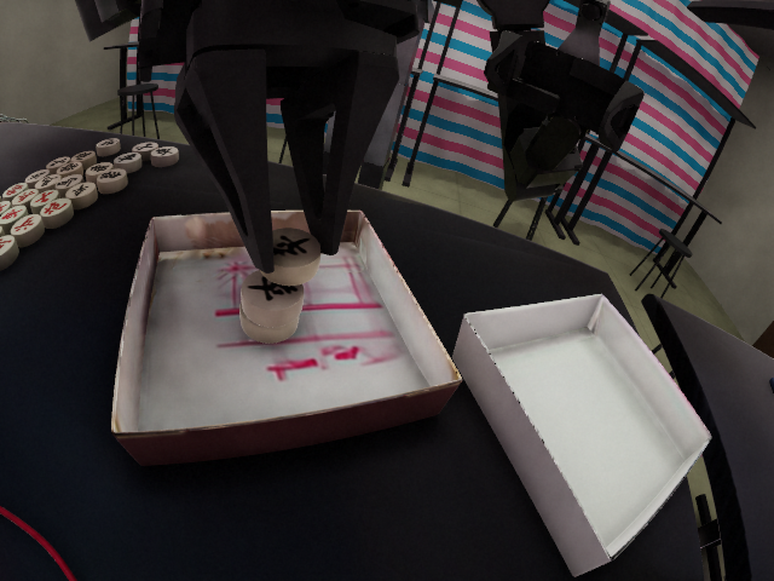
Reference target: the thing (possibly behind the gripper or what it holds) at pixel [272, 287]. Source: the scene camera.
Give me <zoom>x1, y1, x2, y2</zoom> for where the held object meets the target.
<zoom>230, 210, 370, 350</zoom>
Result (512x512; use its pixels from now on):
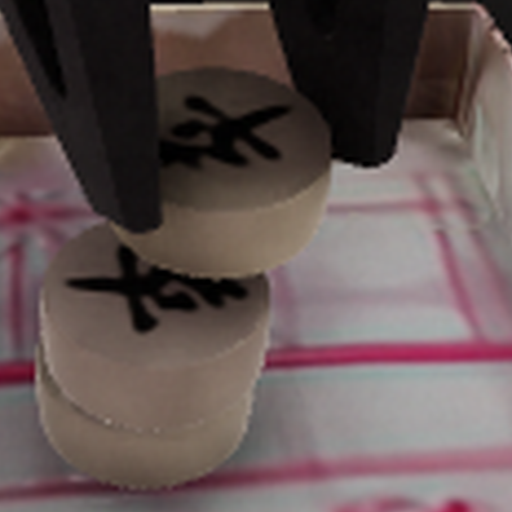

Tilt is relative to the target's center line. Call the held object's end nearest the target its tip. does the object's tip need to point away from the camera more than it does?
no

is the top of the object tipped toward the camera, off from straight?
yes

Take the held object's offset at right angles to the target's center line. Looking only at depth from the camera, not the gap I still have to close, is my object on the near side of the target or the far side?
It's on the far side.

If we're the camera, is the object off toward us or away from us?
away from us

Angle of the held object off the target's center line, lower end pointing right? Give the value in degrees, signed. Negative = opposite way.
0.1

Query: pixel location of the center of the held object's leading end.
[214, 202]

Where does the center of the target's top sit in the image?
[156, 283]

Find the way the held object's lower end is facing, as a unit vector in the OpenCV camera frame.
[-0.25, 0.69, 0.68]

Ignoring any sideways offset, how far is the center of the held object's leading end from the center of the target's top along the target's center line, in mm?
3.3 mm

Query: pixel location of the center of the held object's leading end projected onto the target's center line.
[157, 261]

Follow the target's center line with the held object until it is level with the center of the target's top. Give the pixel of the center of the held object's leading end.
[212, 223]
